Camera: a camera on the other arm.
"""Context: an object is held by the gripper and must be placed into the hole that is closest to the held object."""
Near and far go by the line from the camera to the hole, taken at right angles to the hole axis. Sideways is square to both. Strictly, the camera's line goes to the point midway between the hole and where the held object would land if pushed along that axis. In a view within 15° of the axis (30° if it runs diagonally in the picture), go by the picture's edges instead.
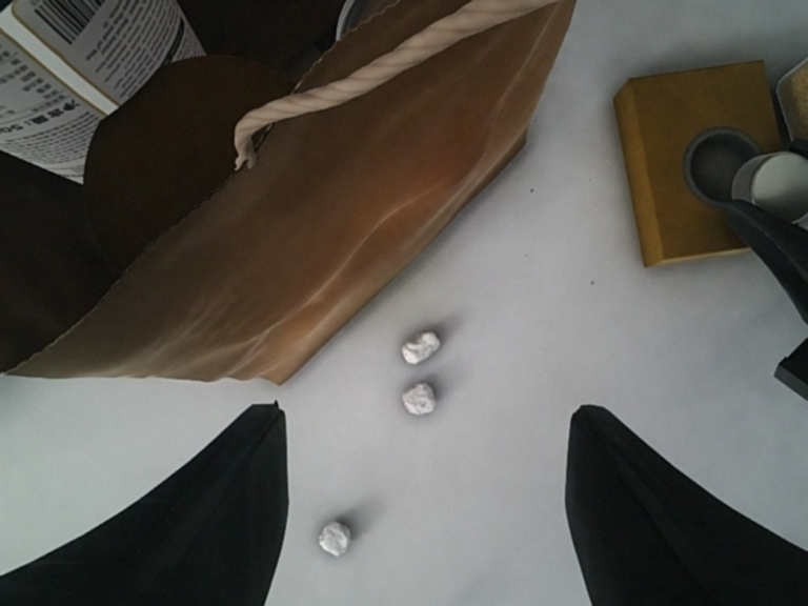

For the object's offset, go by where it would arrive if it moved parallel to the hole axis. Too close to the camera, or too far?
Too far.
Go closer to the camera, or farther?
Closer.
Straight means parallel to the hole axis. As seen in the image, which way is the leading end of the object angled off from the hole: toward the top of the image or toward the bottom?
top
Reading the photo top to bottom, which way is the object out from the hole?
Toward the bottom
